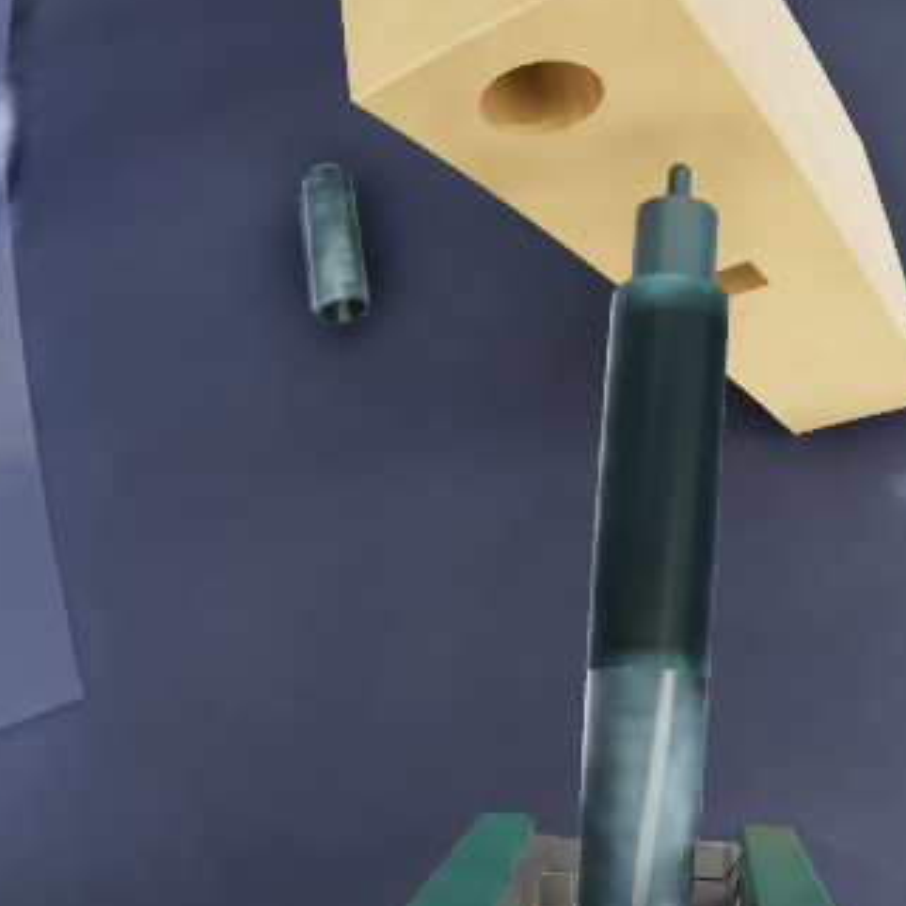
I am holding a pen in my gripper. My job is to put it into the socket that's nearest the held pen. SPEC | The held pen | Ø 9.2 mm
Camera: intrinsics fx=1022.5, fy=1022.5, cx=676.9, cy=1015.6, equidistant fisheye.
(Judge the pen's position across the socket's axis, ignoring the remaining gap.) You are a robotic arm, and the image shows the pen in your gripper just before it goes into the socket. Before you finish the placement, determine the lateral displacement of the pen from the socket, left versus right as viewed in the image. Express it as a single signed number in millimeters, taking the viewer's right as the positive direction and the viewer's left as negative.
+9.6 mm
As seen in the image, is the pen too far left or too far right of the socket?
Too far right
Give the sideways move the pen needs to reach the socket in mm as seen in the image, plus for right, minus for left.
-9.6 mm
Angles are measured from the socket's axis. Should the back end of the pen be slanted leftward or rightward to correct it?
It should be slanted rightward.
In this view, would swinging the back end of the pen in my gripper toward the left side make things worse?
Yes
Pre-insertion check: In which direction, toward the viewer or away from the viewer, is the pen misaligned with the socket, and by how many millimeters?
Away from the viewer, 5.7 mm
